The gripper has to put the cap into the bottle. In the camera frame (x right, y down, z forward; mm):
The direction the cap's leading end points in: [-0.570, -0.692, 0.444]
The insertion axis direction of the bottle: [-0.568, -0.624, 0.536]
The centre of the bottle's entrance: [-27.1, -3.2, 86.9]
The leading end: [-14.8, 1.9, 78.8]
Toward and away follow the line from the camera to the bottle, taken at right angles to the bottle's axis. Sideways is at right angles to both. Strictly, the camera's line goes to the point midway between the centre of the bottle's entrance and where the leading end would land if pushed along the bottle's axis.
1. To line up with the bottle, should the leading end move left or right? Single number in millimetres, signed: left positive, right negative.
5

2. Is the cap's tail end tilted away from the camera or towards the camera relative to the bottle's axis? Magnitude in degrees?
6° away

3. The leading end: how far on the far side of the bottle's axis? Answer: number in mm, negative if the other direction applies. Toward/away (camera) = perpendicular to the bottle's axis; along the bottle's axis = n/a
-2
